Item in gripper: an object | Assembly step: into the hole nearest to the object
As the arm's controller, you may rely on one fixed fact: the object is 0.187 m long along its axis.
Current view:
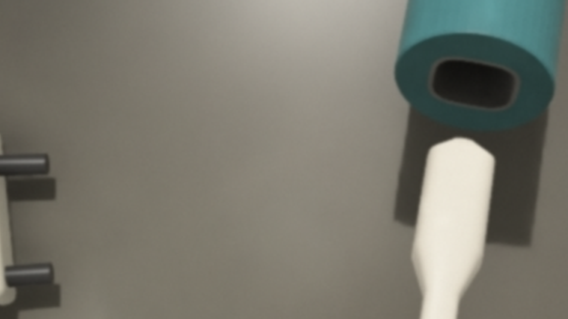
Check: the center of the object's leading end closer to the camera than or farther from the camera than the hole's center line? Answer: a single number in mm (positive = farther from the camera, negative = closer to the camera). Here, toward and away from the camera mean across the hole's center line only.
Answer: -5.2
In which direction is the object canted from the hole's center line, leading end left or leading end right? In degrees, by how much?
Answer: 0.9° left
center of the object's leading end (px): (462, 145)
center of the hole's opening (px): (473, 84)
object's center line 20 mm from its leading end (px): (449, 237)
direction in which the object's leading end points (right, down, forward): [0.16, -0.84, 0.52]
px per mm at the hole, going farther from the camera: 3.2
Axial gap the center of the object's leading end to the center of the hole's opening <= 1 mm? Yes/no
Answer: no
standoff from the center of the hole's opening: 17.7 mm
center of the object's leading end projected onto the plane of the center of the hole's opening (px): (475, 67)
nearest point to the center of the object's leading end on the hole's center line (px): (461, 160)
